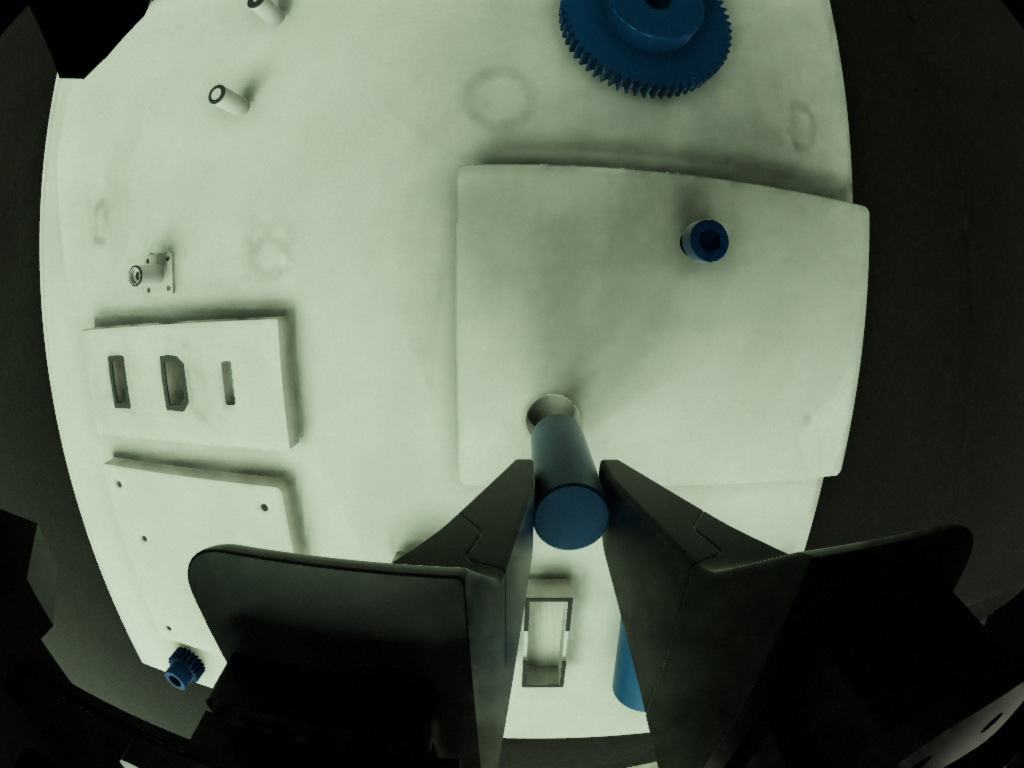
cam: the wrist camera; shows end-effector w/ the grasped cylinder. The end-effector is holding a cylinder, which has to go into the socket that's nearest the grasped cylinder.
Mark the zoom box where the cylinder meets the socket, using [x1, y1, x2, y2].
[480, 360, 660, 540]
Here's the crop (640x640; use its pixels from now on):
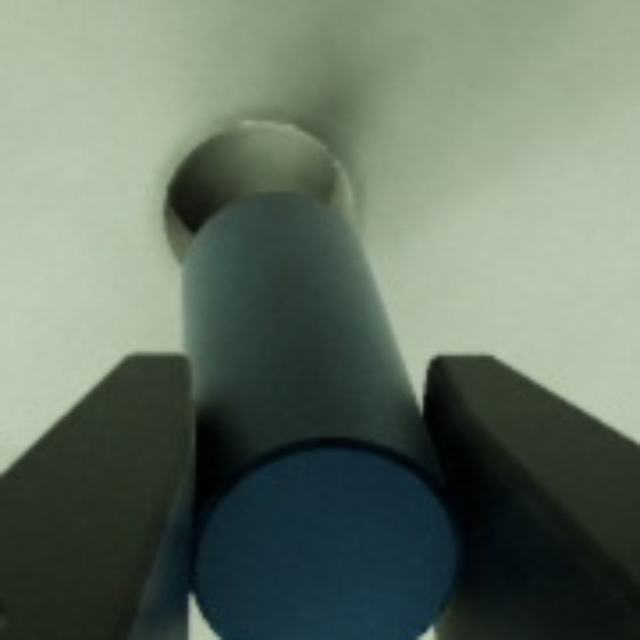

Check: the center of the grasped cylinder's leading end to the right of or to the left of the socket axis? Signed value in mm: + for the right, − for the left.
0

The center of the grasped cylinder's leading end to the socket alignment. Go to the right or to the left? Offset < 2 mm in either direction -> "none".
none

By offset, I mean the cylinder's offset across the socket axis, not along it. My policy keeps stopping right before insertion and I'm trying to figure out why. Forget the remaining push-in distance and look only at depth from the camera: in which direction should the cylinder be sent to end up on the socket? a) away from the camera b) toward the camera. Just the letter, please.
b

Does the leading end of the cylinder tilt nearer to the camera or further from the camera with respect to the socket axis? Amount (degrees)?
0 deg

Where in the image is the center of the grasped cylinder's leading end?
(275, 280)

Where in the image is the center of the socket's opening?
(258, 213)

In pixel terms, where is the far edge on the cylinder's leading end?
(292, 365)

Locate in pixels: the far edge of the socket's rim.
(276, 300)

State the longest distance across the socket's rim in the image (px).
188 px

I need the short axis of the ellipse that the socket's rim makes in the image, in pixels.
178 px

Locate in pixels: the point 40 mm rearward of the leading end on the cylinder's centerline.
(313, 493)

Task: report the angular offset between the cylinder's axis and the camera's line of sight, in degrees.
20 deg

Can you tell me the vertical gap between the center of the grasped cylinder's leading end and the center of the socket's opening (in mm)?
13 mm

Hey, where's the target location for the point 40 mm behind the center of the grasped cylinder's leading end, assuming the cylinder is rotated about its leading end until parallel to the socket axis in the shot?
(318, 494)

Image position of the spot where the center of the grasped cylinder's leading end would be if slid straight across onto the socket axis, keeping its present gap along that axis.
(268, 261)

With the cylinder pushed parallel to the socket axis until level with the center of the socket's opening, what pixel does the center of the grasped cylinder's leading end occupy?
(265, 231)
